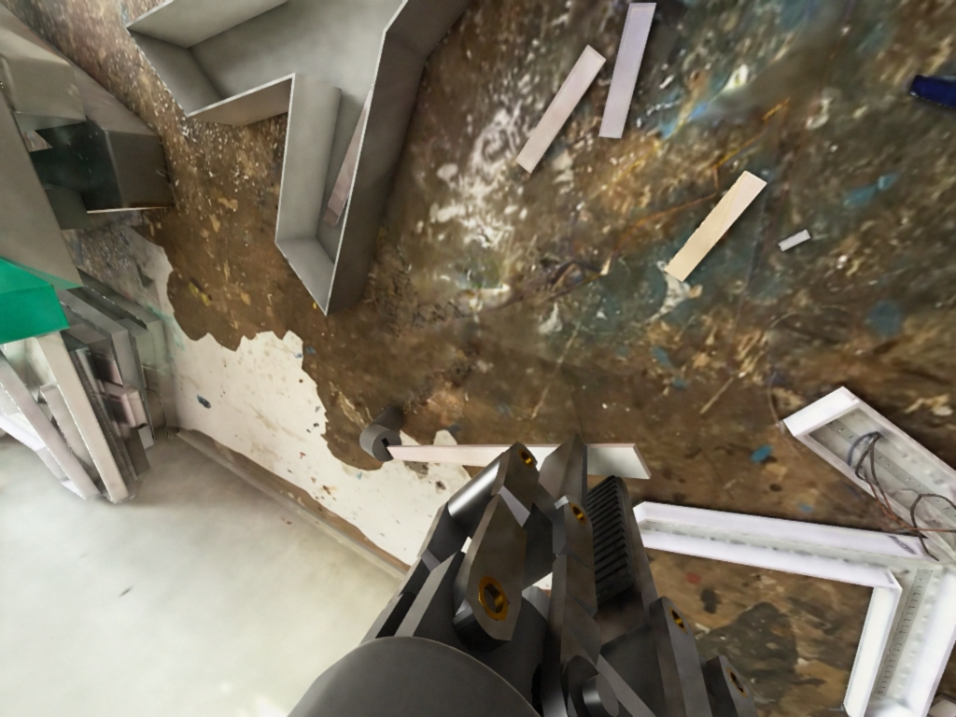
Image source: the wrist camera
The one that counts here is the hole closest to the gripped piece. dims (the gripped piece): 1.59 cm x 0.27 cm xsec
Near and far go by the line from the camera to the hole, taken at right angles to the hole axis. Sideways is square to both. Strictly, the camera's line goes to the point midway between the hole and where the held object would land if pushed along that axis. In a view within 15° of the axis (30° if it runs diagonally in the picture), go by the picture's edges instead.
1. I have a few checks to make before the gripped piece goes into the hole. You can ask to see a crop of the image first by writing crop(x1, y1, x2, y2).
crop(350, 390, 450, 490)
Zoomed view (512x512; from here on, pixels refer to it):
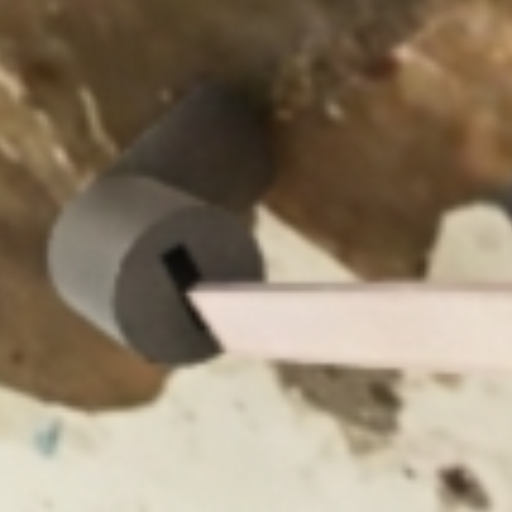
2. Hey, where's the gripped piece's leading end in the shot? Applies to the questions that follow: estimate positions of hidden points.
(213, 319)
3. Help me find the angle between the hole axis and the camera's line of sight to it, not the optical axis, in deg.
22°
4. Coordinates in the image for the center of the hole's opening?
(191, 287)
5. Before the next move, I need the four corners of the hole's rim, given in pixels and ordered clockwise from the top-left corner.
(159, 256), (182, 241), (222, 317), (199, 332)
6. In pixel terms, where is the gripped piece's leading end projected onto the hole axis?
(209, 297)
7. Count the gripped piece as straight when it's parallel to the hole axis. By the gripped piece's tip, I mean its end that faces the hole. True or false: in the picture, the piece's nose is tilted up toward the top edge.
False
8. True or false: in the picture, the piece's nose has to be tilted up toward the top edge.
True
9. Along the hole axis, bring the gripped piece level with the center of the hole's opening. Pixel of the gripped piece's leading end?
(195, 308)
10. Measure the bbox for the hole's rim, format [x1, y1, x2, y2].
[159, 241, 222, 332]
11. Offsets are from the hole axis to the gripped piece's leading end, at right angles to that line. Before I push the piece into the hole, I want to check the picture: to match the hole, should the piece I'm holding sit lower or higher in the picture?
higher
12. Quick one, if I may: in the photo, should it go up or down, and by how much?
Up, 3 mm
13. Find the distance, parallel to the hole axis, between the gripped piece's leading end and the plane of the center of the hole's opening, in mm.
Unclear from this far: probably 0 to 22 mm. A closer look would help.
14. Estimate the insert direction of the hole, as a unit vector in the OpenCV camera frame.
[-0.55, 0.03, 0.84]
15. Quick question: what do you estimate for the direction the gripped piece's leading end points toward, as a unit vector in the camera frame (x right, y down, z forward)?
[-0.58, 0.20, 0.79]
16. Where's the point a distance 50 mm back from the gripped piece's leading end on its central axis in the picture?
(321, 323)
